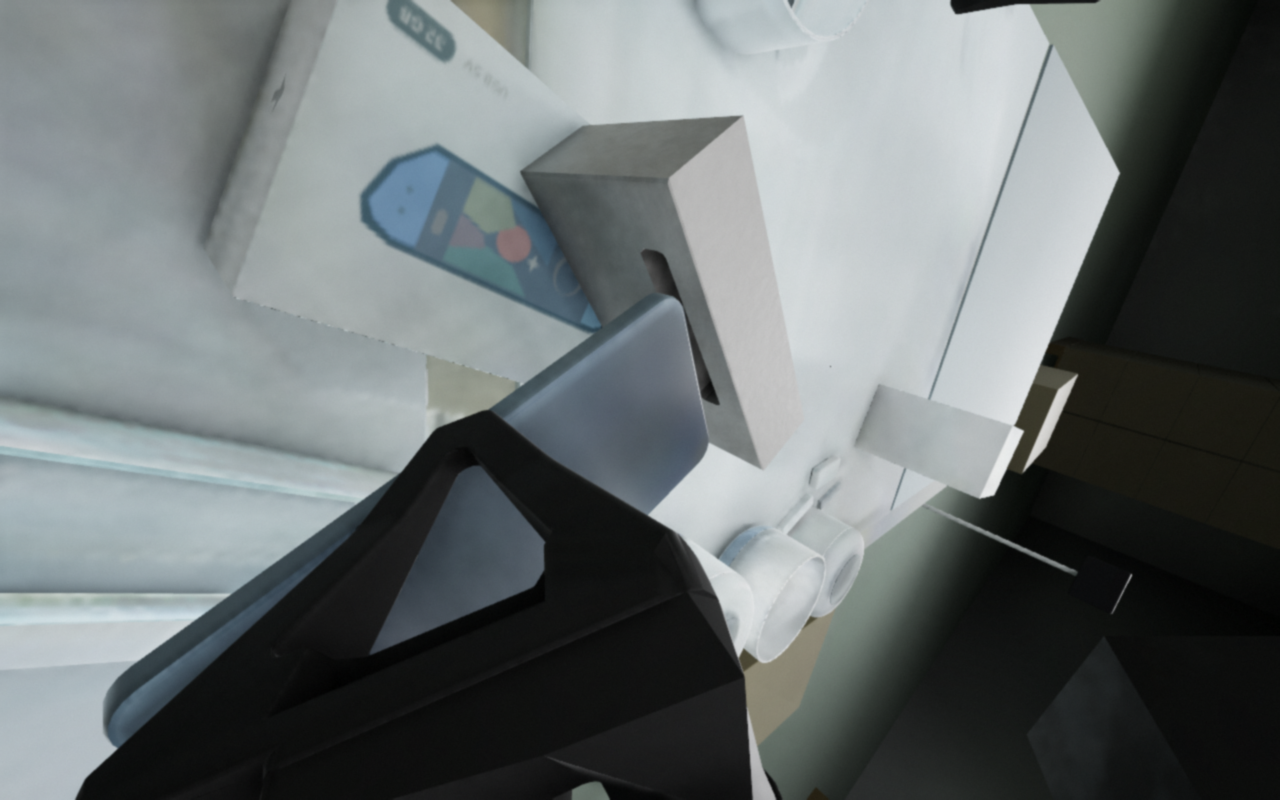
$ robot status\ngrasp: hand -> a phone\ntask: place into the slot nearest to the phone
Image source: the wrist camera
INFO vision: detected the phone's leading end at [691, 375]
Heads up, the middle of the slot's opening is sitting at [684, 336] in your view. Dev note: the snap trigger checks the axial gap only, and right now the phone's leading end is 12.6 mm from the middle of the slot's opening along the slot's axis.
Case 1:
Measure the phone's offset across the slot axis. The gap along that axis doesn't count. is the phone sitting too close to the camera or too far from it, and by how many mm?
too close to the camera, 6.8 mm

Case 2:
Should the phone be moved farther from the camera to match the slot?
Yes

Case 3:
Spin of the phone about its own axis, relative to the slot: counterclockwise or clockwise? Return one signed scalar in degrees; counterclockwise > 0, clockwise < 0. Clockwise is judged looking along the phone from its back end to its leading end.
-0.8

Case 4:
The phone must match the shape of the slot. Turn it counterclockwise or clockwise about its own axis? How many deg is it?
counterclockwise, 0.8°

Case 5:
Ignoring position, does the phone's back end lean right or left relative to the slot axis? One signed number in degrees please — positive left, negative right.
4.9

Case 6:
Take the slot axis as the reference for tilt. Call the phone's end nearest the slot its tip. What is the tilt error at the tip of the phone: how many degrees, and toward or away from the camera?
8.5° away from the camera

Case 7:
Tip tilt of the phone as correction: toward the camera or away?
As correction, the tip should be tilted 8.5° toward the camera.
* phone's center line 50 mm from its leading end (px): [586, 467]
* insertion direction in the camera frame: [0.66, -0.68, 0.32]
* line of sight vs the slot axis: 62.6°
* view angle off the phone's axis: 56.7°
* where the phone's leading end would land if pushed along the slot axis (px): [713, 351]
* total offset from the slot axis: 0.0132 m
